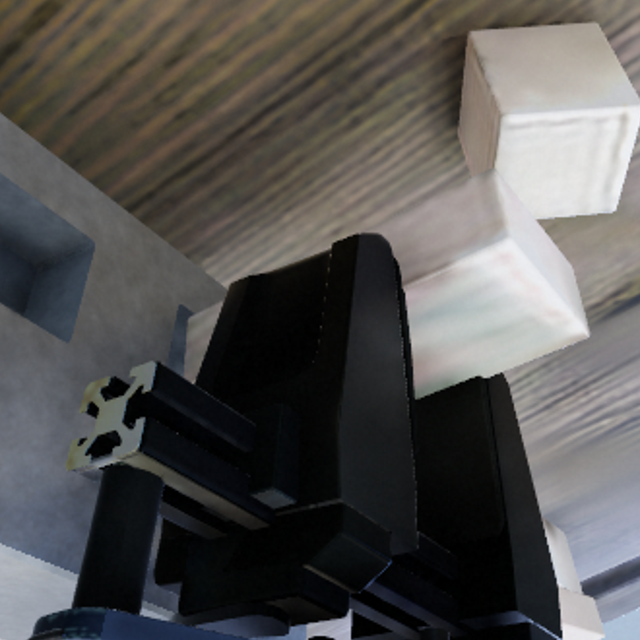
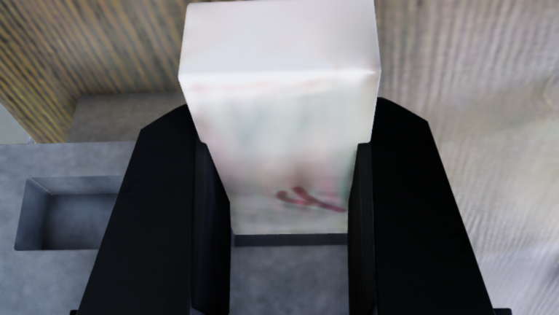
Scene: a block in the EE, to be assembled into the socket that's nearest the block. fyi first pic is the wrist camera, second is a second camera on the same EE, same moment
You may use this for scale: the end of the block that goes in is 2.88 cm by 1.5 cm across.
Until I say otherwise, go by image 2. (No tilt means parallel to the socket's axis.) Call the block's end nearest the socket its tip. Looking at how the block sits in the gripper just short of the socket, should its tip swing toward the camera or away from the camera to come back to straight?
Its tip should swing 7.2° away from the camera.

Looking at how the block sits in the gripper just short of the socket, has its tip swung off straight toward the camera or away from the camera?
Its tip has swung 7.2° toward the camera.
